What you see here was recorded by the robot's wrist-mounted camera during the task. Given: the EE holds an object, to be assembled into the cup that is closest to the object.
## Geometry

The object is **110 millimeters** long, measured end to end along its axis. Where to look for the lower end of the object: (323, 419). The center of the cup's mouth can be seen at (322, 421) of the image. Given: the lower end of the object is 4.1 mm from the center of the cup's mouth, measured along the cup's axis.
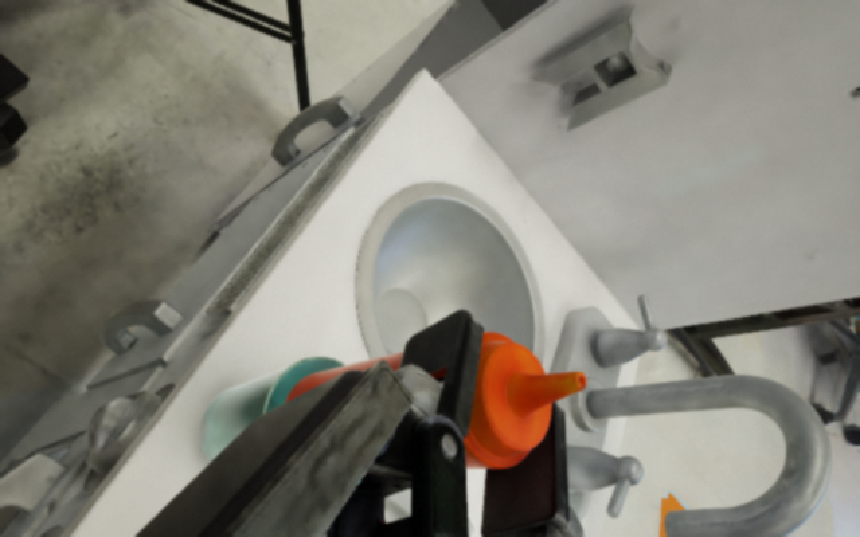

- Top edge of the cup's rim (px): (318, 359)
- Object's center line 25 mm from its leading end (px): (364, 414)
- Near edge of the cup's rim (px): (265, 426)
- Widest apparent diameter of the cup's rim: 126 px
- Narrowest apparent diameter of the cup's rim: 106 px
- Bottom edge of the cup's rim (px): (325, 485)
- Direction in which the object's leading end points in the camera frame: [-0.67, 0.25, 0.70]
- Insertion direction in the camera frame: [-0.66, 0.24, 0.71]
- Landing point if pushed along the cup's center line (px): (317, 420)
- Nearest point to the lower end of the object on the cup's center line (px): (328, 420)
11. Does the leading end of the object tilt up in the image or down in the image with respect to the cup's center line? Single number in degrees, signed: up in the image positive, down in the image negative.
-1
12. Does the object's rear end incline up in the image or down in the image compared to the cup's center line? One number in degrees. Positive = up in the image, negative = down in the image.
1
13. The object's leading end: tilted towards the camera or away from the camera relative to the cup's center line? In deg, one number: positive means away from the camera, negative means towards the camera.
-1
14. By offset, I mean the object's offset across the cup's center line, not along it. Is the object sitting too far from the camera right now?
No
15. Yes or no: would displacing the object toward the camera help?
No
